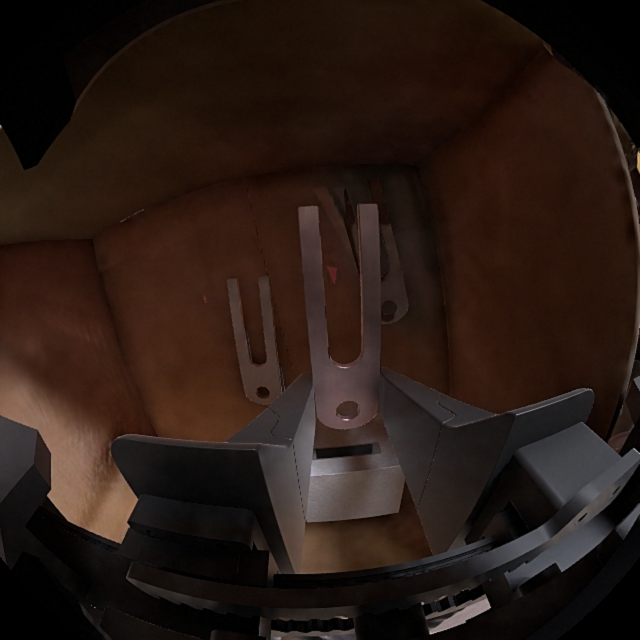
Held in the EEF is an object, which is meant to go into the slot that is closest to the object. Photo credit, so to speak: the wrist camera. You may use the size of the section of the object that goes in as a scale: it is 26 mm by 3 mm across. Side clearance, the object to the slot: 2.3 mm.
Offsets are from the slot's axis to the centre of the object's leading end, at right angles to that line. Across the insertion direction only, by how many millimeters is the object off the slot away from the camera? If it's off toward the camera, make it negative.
-13 mm
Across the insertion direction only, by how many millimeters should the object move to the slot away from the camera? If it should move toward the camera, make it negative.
+13 mm
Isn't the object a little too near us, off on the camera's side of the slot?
Yes
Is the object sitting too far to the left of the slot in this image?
No
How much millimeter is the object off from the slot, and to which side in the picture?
2 mm to the right
